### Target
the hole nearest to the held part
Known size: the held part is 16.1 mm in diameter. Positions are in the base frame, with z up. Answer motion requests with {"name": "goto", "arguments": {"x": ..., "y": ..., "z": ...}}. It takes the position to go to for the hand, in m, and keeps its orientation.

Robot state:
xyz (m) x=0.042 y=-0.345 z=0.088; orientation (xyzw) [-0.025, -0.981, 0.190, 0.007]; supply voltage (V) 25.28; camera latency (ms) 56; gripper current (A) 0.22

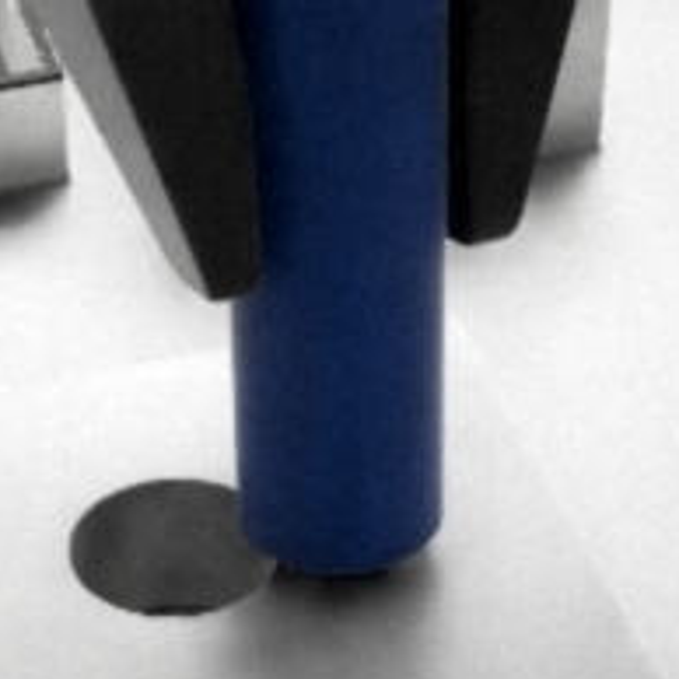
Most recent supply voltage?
25.28 V
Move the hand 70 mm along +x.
{"name": "goto", "arguments": {"x": 0.112, "y": -0.345, "z": 0.088}}
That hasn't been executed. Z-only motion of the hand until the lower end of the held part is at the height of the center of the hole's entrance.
{"name": "goto", "arguments": {"x": 0.042, "y": -0.345, "z": 0.085}}
